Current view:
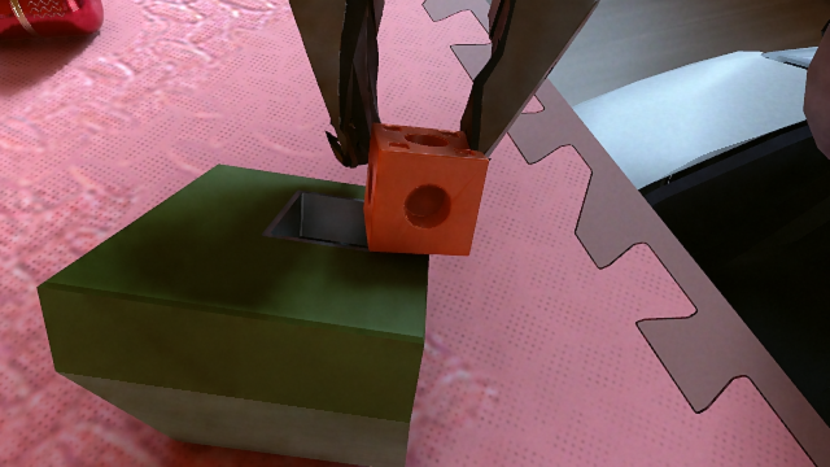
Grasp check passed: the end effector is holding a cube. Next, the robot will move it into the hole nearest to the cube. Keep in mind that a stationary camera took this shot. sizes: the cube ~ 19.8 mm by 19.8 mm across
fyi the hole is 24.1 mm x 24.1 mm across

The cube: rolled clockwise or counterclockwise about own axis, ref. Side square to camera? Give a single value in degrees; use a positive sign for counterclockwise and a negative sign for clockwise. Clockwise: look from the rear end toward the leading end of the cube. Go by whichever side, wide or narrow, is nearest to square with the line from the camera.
11.7

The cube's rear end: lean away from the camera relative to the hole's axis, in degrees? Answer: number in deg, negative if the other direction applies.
-0.5

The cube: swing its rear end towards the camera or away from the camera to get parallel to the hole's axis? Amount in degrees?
0.5° away

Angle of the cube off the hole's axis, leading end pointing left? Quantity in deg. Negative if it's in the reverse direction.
-0.3

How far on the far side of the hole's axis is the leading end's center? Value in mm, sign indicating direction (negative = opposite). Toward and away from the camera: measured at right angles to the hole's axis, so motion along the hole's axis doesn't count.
-7.1

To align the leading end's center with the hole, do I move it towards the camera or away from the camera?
away

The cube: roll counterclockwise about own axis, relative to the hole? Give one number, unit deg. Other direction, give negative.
11.4

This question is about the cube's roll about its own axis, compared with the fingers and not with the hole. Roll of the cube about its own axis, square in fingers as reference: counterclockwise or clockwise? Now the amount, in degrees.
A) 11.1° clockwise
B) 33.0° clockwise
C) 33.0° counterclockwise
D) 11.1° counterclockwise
D

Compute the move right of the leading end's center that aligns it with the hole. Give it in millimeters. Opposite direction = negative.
-15.5

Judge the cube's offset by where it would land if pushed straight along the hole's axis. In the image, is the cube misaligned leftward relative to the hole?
No

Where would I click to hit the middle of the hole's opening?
(341, 219)

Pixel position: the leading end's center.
(412, 231)

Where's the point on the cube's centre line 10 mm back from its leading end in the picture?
(419, 187)

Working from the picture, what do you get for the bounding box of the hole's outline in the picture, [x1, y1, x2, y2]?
[269, 192, 399, 251]

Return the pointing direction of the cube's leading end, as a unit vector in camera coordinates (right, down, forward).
[-0.13, 0.89, 0.43]

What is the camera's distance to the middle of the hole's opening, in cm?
10.8 cm

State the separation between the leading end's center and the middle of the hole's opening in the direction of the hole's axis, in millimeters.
2.2

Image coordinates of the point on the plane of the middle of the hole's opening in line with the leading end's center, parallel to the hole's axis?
(411, 241)
